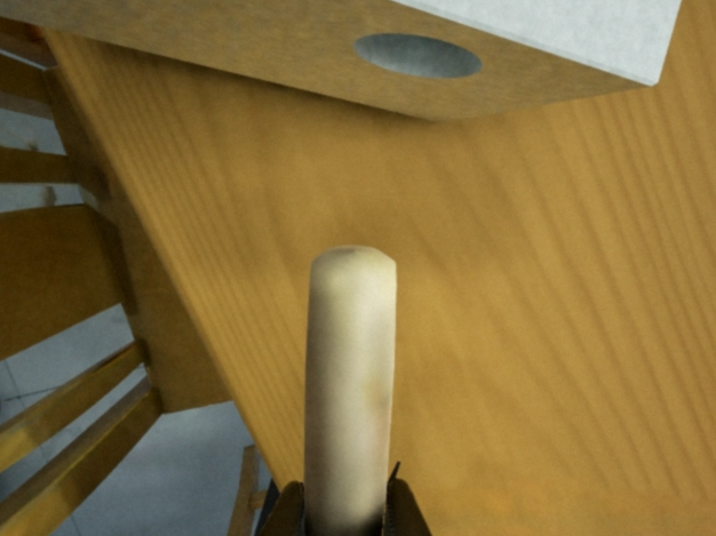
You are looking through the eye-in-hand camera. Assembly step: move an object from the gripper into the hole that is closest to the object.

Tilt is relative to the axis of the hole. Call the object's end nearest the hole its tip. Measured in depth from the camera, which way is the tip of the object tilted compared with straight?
Toward the camera

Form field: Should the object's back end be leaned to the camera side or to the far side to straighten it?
The back end should be leaned 9° to the camera side.

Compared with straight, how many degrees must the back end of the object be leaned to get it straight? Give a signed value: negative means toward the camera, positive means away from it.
-9°

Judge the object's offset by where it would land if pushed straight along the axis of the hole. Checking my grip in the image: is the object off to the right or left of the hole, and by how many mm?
Left, 4.2 mm

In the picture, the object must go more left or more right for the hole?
More right

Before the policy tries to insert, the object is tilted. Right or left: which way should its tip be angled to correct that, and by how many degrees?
Right, 7 degrees

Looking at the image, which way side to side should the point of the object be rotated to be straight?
Right
